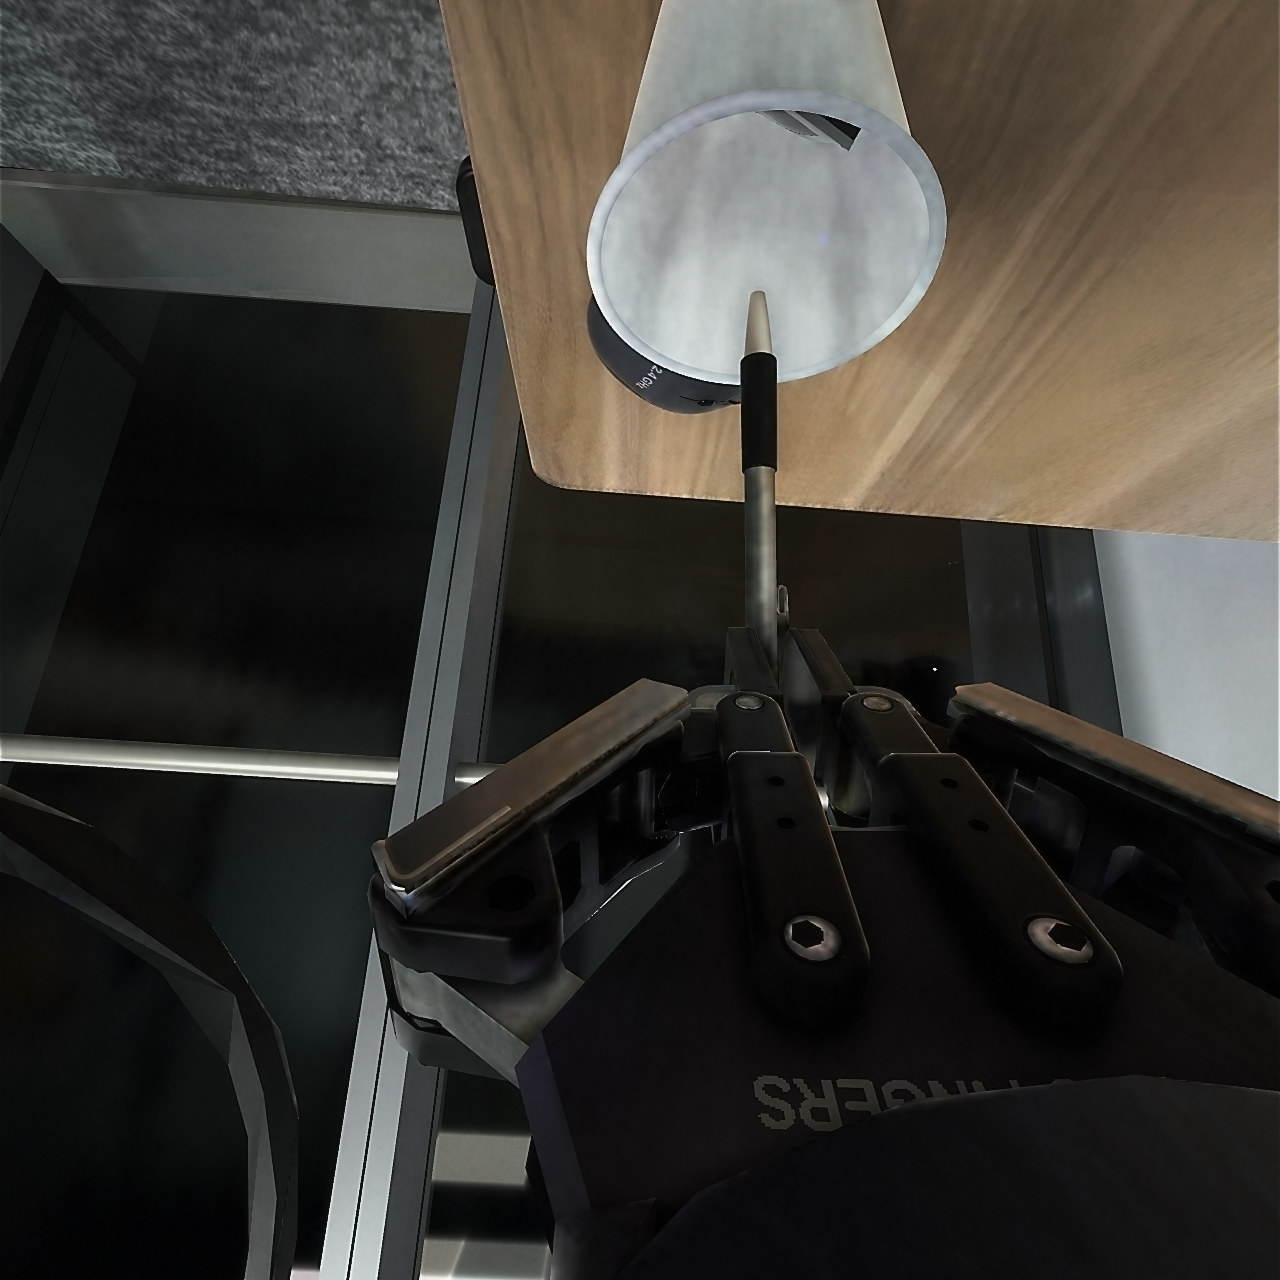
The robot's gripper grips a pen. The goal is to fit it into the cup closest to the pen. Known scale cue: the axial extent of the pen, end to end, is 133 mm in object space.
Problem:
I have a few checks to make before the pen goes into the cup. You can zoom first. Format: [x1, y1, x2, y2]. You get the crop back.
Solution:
[540, 20, 1150, 630]
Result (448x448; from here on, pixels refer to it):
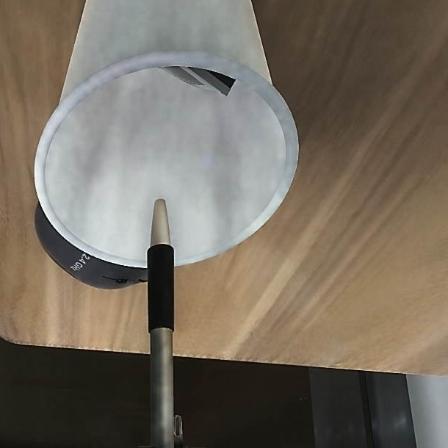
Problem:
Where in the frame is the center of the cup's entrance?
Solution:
[160, 187]
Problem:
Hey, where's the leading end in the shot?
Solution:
[159, 202]
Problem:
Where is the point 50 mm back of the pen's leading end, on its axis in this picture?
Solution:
[161, 335]
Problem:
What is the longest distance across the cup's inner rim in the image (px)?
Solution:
245 px
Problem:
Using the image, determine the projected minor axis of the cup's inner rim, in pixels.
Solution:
194 px
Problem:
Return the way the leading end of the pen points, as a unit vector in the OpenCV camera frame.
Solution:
[0.01, -0.99, 0.12]
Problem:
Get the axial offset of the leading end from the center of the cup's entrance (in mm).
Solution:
1.1 mm
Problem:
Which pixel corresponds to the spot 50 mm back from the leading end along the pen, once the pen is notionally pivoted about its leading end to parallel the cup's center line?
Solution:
[158, 323]
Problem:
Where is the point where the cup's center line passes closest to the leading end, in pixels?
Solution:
[160, 189]
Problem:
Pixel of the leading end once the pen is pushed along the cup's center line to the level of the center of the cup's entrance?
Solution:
[159, 199]
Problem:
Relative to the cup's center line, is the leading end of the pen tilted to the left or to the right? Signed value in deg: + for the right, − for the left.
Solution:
-1.0
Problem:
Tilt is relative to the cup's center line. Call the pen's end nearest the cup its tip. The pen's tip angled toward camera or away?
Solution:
toward
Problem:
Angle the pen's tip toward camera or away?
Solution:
away
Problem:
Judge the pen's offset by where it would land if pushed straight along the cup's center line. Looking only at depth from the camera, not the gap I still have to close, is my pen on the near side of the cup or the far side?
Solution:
It's on the far side.
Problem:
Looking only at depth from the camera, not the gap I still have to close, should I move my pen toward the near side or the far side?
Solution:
Toward the near side.
